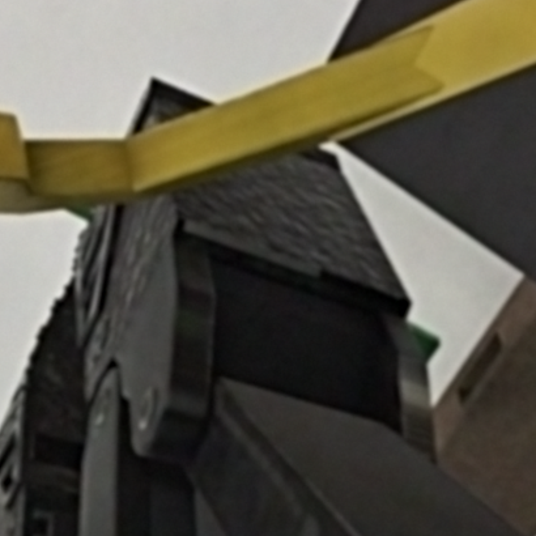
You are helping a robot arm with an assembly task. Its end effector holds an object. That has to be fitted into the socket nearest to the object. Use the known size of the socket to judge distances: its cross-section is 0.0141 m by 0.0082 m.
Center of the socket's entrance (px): (479, 368)
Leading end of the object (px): (428, 360)
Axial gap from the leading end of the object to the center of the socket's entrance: 6 mm
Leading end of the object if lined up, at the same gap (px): (448, 352)
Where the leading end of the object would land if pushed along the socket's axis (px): (457, 376)

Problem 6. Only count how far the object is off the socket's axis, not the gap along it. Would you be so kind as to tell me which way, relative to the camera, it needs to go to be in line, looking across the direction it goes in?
Toward the camera

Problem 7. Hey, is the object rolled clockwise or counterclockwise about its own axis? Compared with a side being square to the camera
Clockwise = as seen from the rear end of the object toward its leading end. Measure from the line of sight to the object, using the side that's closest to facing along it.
Clockwise

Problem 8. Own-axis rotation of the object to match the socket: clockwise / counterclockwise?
Counterclockwise

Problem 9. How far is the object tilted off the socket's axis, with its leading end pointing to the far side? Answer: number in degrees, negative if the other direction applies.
0.5
